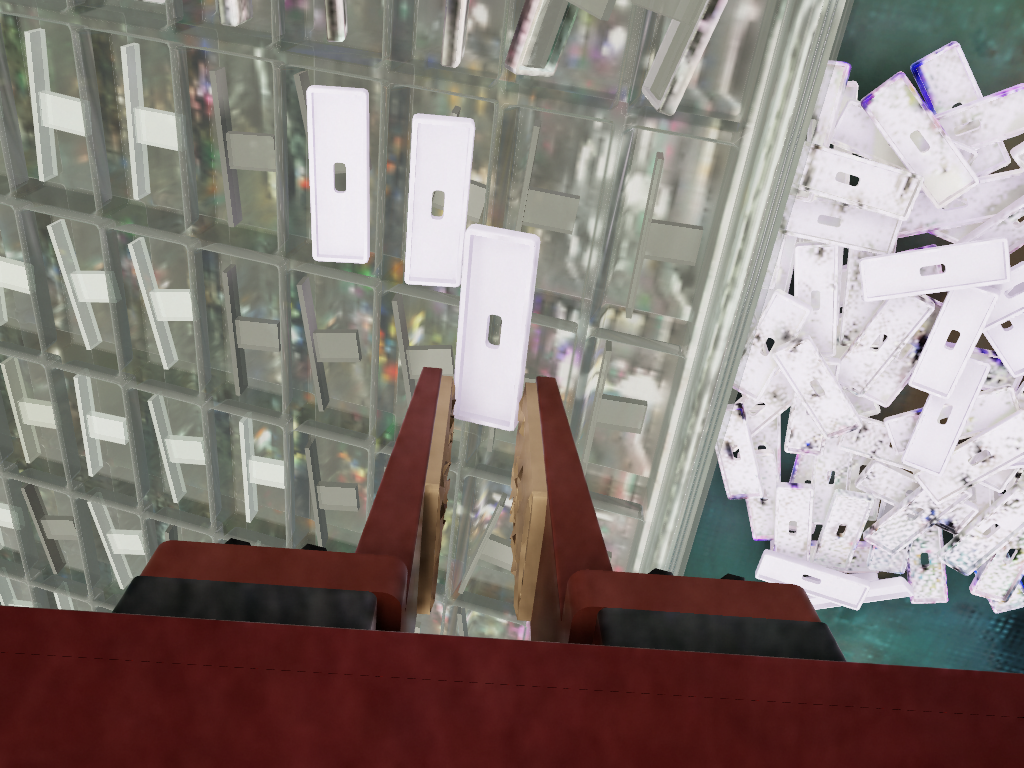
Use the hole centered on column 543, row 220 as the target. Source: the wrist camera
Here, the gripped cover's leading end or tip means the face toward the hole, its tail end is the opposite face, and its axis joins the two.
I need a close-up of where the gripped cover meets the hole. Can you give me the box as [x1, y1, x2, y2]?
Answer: [370, 0, 840, 470]
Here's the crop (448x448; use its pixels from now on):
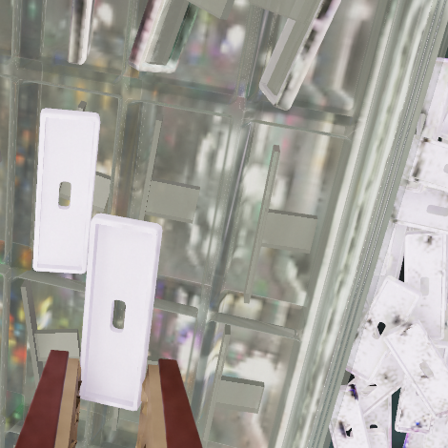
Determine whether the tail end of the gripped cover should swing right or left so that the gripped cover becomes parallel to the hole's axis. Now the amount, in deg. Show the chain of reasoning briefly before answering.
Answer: Leading end at [120, 312]
10 mm back along its center line: [103, 335]
If it were straight, that would be at [104, 337]
The difference has a component of 0.3 px left
At about 5.67 px/mm, that's 0.3 / 5.67 = 0.1 mm
Its tail end leans asin(0.1 / 10) = 1° that way, so its leading end points right
Answer: right, 1 degree
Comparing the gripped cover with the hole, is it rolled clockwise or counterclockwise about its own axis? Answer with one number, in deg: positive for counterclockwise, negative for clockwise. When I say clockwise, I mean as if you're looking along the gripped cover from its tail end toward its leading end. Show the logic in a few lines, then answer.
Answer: Across its leading end, its midline runs from [88, 306] to [152, 319]
Matched to the hole, that would run from [88, 305] to [152, 320]
So it's rolled about 1° counterclockwise
Answer: 1
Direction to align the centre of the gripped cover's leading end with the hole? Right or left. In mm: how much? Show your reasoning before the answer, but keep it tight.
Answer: Leading end at [120, 312], hole at [165, 209]
Gap along the axis ≈ 30.9 mm
Pushed straight in, it lands at [159, 252]
Its miss has a component of 4.9 px left
Scale that way ≈ 4.65 px/mm
Offset = 4.9 / 4.65 = 1.1 mm
Answer: right, 1.1 mm
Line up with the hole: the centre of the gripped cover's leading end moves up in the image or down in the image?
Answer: up
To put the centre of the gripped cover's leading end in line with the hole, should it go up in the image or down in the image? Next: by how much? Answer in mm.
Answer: up, 9.6 mm
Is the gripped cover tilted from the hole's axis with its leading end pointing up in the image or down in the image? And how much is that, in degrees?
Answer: down, 2 degrees
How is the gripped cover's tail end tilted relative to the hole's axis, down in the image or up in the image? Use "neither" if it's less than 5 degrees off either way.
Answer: neither
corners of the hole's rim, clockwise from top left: [127, 99], [233, 118], [199, 309], [107, 288]
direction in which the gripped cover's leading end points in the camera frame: [0.26, -0.44, 0.86]
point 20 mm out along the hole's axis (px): [141, 242]
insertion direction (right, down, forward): [0.26, -0.47, 0.84]
